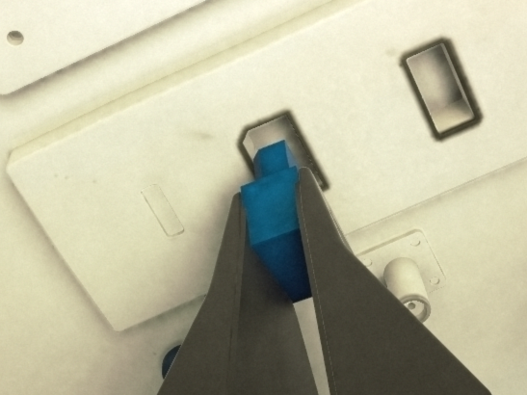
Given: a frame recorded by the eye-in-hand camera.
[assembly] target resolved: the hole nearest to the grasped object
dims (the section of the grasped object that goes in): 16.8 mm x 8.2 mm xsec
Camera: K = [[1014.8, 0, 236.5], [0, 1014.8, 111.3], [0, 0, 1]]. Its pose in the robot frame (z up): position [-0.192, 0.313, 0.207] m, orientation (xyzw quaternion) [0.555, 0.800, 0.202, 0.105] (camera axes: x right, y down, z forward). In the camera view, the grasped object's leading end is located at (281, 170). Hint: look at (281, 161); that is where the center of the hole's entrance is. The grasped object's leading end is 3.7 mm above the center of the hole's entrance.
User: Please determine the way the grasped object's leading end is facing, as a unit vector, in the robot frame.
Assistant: [-0.25, -0.14, -0.96]
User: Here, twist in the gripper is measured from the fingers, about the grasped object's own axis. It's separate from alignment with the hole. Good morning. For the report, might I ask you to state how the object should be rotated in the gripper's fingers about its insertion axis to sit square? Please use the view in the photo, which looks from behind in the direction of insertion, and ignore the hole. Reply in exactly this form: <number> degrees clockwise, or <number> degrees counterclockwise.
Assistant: 2 degrees counterclockwise
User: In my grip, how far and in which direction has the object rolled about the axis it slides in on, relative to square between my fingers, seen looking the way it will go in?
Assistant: 2° clockwise
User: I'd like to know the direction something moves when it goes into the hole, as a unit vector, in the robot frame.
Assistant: [0.00, 0.00, -1.00]
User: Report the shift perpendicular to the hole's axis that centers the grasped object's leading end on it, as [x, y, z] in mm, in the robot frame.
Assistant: [-0.3, 0.2, 0.0]
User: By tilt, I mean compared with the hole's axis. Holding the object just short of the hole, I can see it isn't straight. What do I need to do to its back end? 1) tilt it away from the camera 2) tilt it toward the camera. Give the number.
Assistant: 2
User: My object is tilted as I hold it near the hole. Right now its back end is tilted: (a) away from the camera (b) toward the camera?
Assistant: a
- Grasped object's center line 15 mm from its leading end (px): (290, 223)
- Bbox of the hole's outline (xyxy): [244, 116, 322, 200]
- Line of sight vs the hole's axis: 29°
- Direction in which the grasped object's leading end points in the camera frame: [-0.09, -0.67, 0.74]
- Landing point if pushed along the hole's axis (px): (279, 162)
